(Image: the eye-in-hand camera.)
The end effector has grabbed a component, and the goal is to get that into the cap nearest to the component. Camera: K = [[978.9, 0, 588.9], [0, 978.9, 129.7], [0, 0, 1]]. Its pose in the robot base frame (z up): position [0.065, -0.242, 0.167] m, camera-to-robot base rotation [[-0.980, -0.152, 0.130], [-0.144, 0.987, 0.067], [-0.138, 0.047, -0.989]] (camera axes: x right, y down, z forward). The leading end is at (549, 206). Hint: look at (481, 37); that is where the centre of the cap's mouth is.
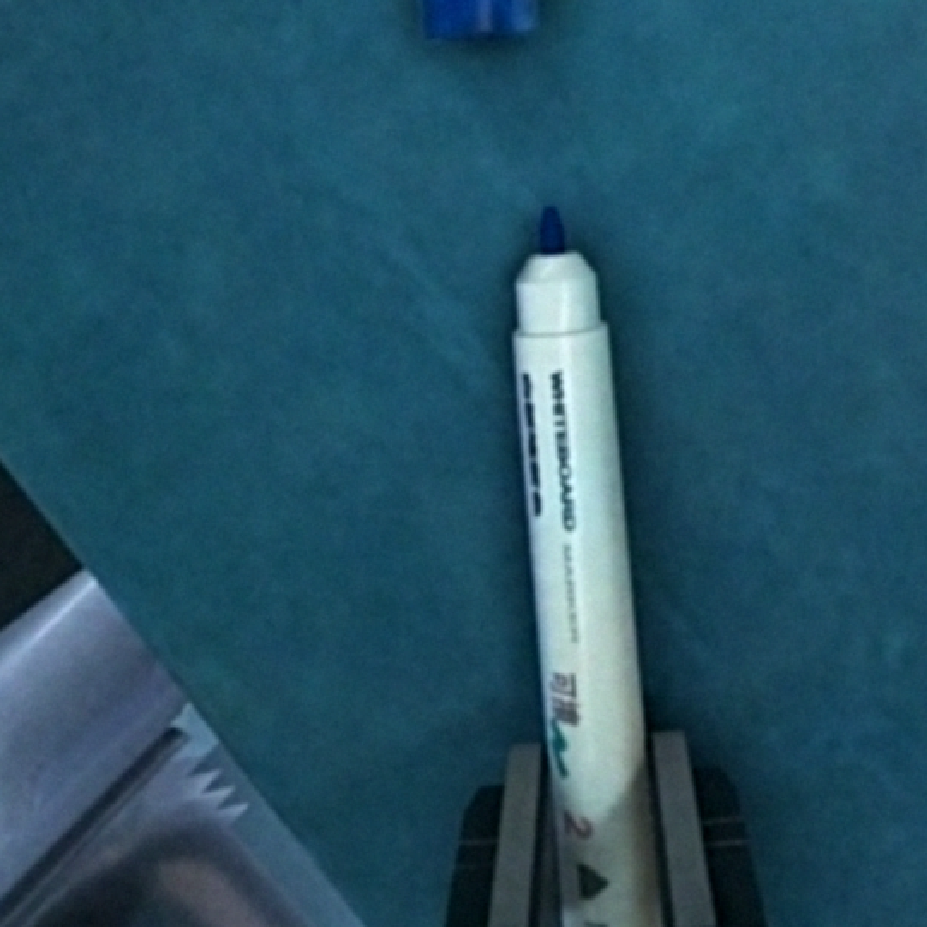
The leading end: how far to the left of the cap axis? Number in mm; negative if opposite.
-9.0

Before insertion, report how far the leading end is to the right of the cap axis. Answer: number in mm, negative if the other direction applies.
+9.0

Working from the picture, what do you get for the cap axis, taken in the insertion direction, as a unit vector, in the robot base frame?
[0.22, -0.98, 0.01]

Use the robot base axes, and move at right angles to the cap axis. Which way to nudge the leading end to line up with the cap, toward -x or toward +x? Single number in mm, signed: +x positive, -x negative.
+8.7

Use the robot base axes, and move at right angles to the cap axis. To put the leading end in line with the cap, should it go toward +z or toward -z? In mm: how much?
+z, 1.7 mm

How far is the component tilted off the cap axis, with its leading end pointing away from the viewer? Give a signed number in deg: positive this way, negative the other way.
+6

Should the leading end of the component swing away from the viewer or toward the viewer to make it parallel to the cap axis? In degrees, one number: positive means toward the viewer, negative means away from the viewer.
+6

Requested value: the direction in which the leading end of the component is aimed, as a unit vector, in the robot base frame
[0.25, -0.96, -0.10]

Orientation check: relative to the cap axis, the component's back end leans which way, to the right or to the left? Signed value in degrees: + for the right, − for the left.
0

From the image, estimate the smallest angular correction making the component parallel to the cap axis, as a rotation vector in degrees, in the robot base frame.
[-6, -1, -2]
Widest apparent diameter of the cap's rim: 84 px
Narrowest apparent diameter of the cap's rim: 5 px
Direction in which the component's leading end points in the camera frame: [-0.09, -0.99, 0.06]
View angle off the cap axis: 87 degrees
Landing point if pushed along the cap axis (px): (535, 33)
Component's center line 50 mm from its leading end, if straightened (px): (572, 499)
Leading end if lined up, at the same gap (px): (495, 210)
